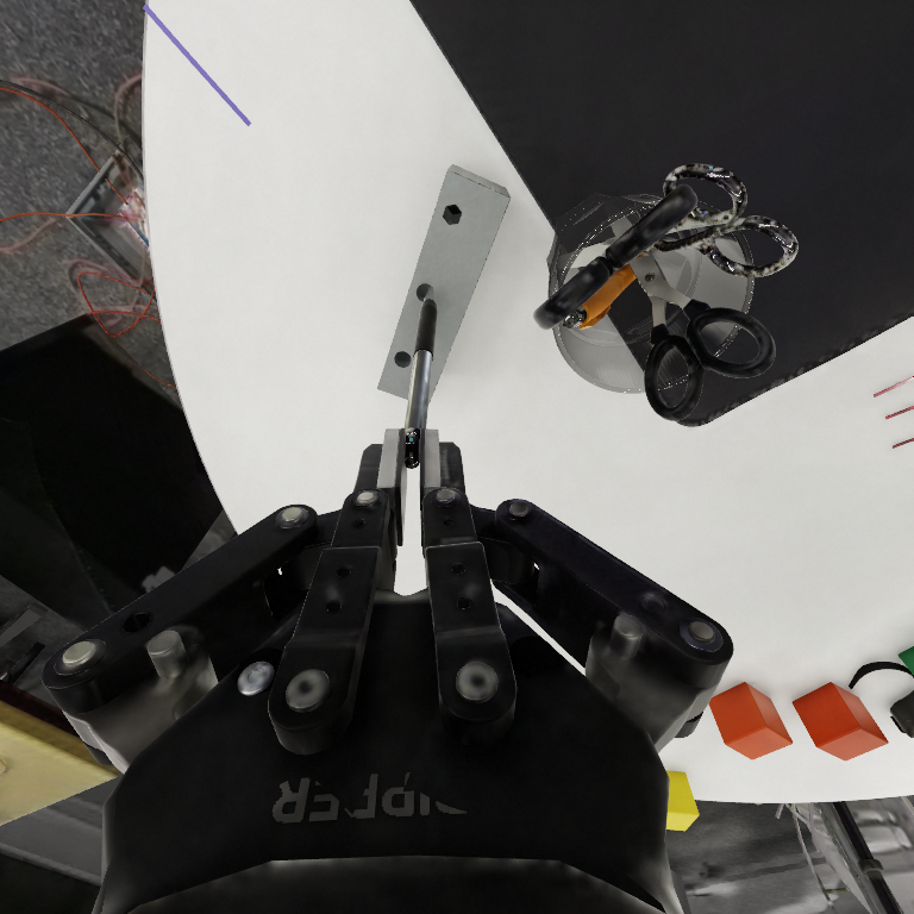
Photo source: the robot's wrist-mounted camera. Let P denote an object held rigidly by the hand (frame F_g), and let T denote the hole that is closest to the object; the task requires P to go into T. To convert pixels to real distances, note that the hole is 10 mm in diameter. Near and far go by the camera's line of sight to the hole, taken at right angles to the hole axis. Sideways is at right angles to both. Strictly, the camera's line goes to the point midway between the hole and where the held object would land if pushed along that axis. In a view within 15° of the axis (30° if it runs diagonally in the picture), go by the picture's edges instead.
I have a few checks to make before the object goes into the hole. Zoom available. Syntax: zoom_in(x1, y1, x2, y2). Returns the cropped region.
zoom_in(390, 250, 510, 370)
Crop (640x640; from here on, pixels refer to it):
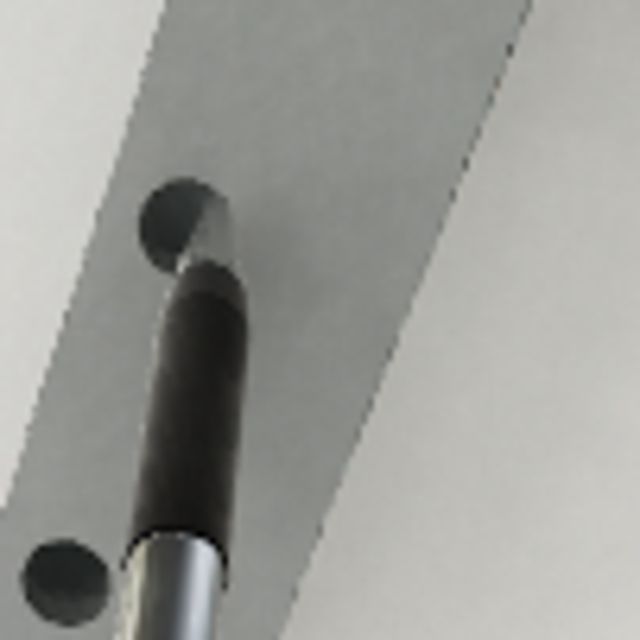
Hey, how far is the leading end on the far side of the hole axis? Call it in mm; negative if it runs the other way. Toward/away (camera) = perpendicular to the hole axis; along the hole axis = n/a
-4.6
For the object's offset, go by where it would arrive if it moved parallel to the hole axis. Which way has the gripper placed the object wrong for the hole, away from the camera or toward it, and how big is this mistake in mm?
Toward the camera, 4.6 mm.
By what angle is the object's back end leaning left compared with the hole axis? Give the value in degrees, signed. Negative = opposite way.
-5
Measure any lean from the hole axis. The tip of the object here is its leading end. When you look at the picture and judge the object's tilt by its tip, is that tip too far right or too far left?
The tip is too far left.
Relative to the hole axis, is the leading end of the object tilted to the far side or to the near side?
Near side
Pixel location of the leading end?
[218, 204]
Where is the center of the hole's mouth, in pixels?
[187, 230]
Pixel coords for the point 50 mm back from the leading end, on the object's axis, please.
[189, 459]
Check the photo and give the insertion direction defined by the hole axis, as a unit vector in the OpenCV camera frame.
[0.04, -0.55, 0.83]
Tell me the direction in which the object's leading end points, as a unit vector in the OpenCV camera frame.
[0.01, -0.69, 0.73]
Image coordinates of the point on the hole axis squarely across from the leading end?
[183, 240]
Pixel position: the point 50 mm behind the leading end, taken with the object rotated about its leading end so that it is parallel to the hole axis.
[168, 360]
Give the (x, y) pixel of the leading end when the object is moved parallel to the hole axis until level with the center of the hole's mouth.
[221, 194]
